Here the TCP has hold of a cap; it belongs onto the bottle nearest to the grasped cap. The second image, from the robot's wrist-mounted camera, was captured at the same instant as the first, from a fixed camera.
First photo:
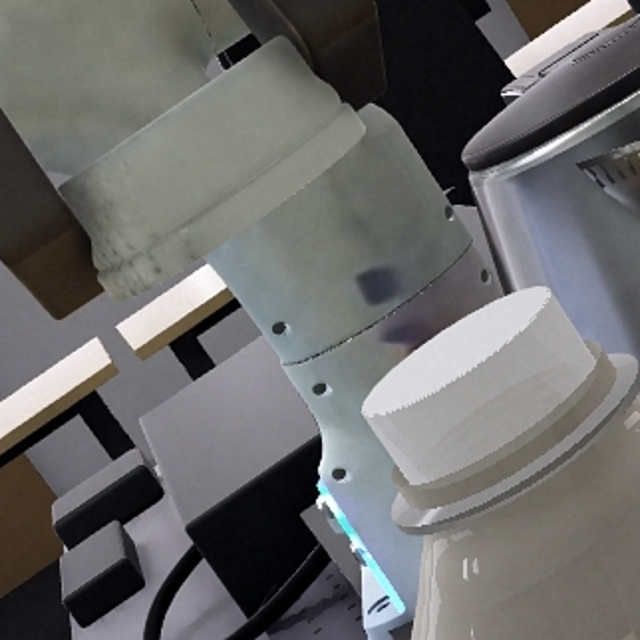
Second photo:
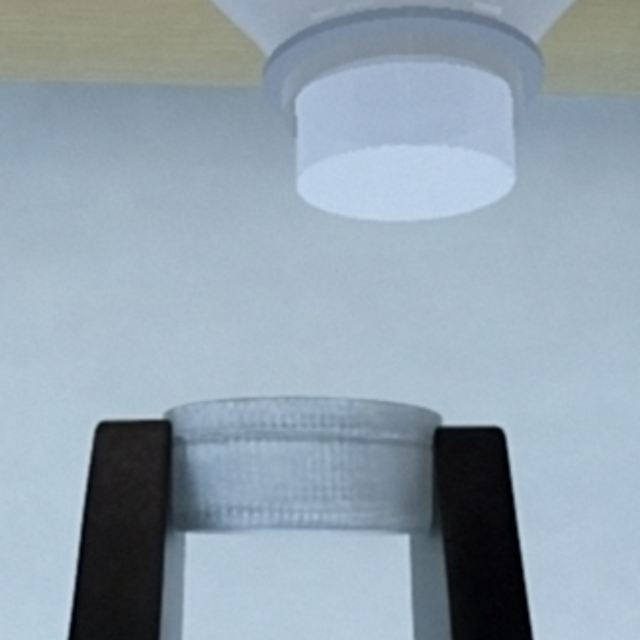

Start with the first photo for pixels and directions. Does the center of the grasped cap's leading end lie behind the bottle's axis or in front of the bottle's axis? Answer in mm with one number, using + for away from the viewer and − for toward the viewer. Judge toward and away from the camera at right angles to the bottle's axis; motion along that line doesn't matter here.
-6
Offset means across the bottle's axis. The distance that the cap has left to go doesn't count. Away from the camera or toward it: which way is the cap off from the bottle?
toward
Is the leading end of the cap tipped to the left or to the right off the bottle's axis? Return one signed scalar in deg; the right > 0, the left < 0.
0.8
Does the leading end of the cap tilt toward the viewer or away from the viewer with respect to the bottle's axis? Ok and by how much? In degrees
away, 0.8°
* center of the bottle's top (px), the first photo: [454, 348]
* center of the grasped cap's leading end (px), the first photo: [241, 215]
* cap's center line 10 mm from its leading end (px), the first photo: [177, 125]
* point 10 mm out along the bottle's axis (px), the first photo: [398, 265]
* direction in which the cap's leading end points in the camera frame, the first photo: [0.55, 0.80, 0.22]
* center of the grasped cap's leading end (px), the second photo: [303, 416]
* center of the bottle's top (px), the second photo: [404, 187]
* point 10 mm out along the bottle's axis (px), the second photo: [407, 282]
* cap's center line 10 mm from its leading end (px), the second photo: [302, 517]
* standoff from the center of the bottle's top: 23 mm
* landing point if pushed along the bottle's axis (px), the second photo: [302, 202]
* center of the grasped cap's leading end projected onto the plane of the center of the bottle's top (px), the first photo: [377, 415]
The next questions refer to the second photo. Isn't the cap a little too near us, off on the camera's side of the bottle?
No
